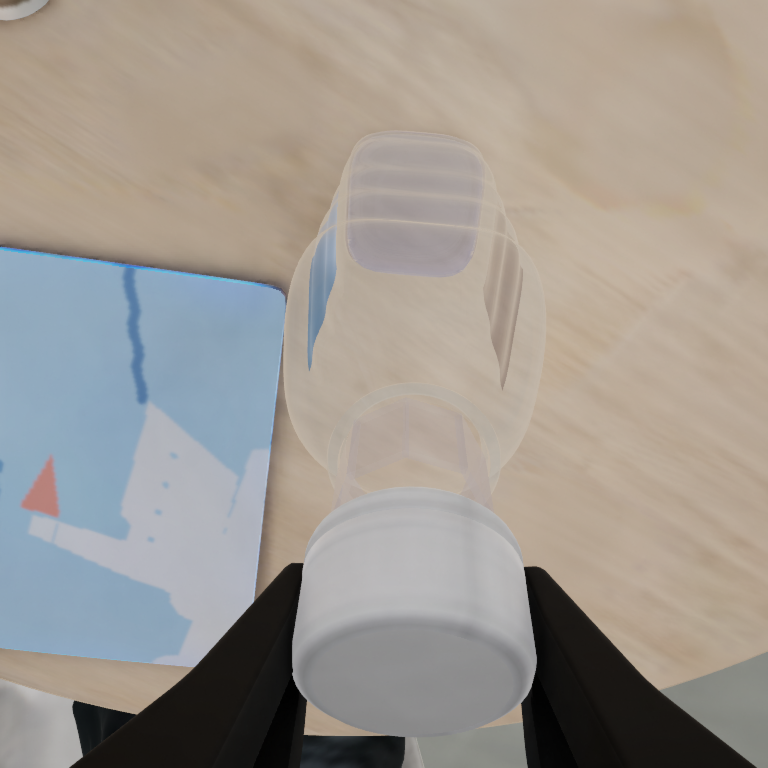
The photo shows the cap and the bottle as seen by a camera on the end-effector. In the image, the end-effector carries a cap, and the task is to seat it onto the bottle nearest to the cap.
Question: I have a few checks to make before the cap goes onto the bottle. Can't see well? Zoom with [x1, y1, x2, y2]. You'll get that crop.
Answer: [280, 350, 680, 750]
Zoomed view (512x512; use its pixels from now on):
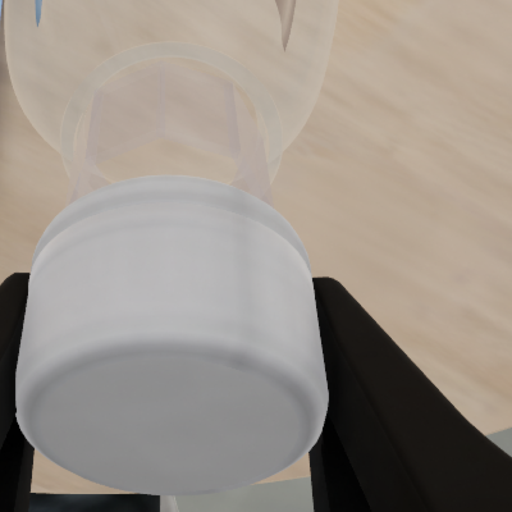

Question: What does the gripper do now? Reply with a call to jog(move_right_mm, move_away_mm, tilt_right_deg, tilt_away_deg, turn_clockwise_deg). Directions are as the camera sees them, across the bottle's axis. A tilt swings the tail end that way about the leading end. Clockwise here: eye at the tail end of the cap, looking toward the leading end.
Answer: jog(-0.3, 1.3, 1, -11, 0)

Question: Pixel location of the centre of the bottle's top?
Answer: [167, 216]

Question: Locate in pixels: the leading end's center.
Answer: [170, 257]

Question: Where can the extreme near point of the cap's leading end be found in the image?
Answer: [170, 166]

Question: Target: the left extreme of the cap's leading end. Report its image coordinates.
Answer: [40, 255]

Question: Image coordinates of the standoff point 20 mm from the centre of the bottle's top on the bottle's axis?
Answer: [167, 331]

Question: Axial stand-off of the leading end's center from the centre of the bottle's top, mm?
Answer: 9.3 mm

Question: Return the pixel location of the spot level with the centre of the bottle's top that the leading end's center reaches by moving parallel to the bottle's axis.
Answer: [170, 208]

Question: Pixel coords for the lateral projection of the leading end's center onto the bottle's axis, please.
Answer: [167, 265]
